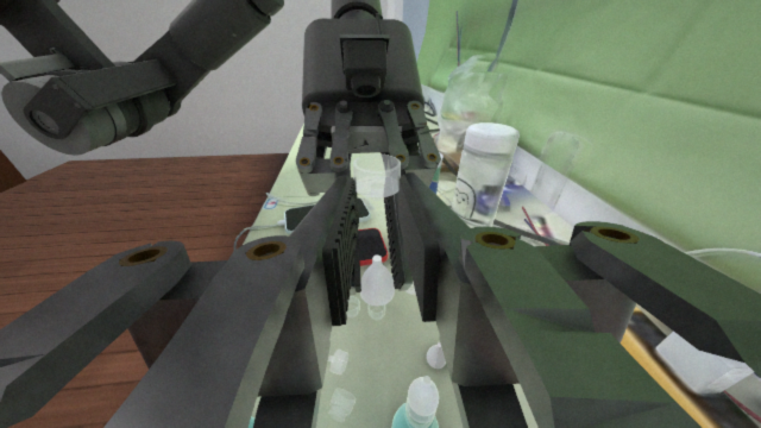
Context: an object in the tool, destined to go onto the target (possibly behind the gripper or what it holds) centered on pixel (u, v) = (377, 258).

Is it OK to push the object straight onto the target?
No. Move the object 2 mm towards the camera. Then push it straight on.
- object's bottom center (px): [377, 197]
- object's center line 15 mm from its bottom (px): [377, 166]
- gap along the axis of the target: 35 mm
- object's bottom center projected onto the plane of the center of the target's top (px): [377, 255]
